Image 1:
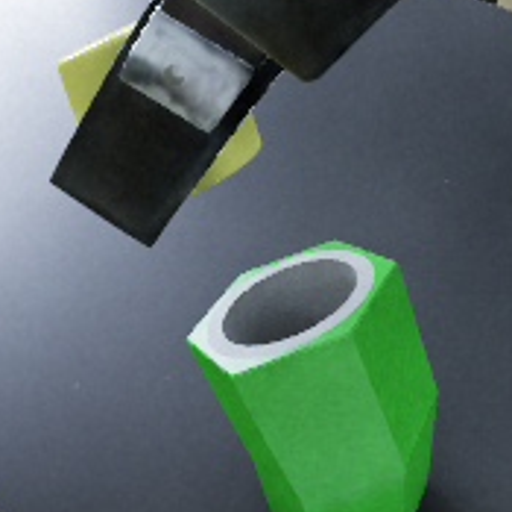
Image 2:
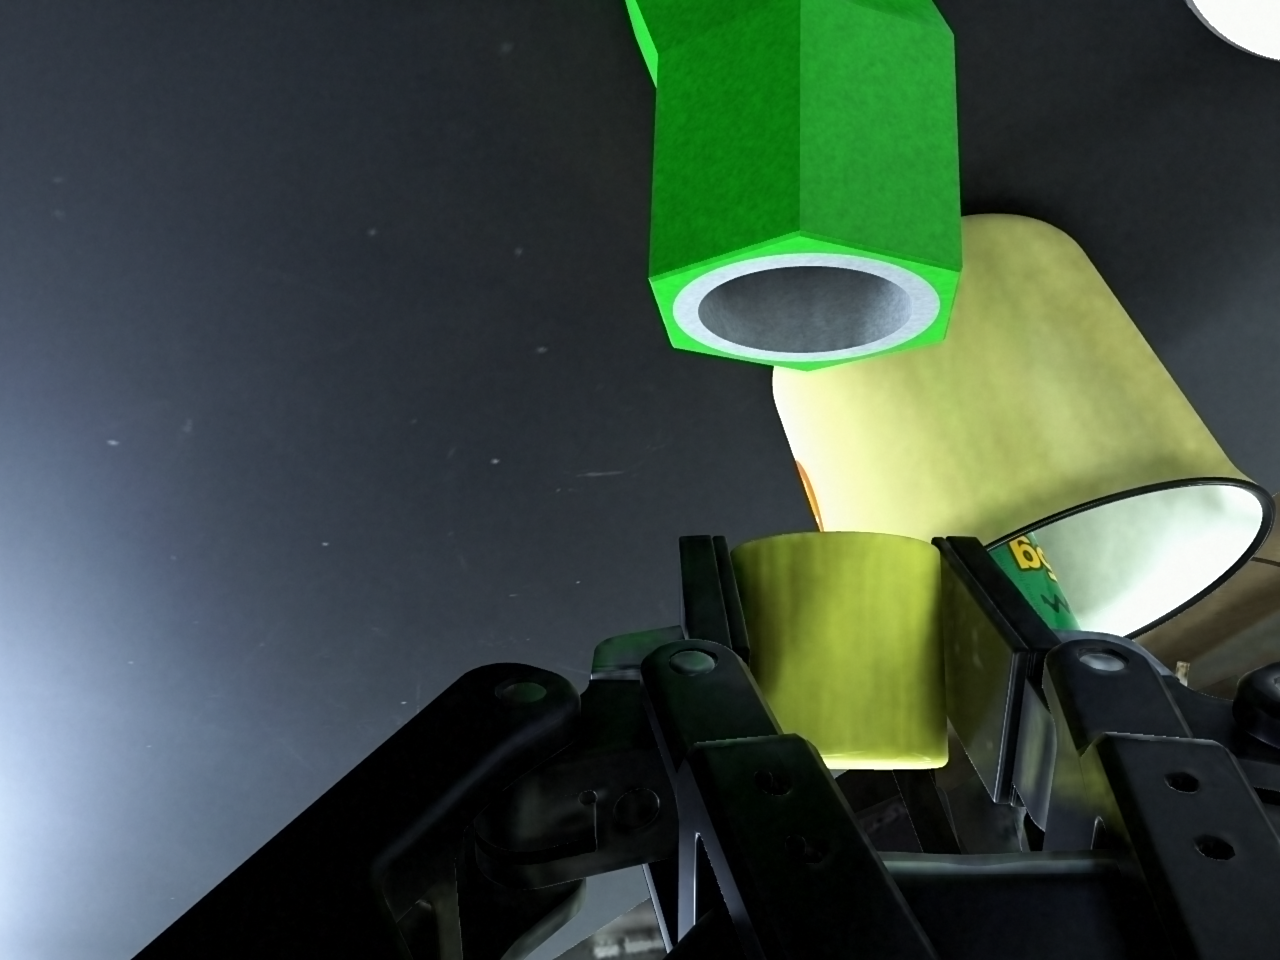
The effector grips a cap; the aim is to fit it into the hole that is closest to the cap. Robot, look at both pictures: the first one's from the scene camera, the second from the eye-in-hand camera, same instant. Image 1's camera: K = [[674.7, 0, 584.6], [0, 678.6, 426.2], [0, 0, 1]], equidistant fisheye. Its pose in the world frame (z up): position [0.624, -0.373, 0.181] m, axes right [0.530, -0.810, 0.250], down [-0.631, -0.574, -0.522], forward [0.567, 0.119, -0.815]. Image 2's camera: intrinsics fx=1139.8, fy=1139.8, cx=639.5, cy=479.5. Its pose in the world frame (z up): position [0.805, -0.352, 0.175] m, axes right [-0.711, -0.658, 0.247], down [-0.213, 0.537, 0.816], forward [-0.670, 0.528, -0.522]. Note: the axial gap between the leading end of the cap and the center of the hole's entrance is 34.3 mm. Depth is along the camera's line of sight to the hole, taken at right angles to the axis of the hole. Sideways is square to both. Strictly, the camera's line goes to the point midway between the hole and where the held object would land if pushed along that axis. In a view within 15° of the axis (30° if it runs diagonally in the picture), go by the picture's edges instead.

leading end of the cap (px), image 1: (186, 174)
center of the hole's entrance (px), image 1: (288, 299)
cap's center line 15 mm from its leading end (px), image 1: (159, 100)
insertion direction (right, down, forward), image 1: [0.10, 0.71, 0.70]
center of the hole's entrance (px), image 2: (804, 313)
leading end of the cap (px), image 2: (833, 554)
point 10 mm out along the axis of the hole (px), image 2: (804, 377)
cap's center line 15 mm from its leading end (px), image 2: (835, 658)
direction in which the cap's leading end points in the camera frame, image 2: [0.03, -0.96, 0.28]
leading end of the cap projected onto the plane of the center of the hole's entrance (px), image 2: (831, 336)
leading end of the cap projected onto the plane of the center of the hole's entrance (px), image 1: (249, 323)

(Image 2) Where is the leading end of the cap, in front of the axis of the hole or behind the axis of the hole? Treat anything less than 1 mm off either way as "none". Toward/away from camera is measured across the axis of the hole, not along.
behind

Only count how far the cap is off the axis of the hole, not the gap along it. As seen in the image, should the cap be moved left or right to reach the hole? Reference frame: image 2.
Left

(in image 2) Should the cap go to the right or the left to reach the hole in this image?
The left

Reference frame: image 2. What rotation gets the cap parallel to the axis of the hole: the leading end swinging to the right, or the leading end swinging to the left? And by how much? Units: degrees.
right, 0.9°

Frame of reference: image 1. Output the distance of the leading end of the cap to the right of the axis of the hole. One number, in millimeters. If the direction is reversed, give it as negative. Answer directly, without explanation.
-9.6

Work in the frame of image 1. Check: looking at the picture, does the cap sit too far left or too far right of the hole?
Too far left
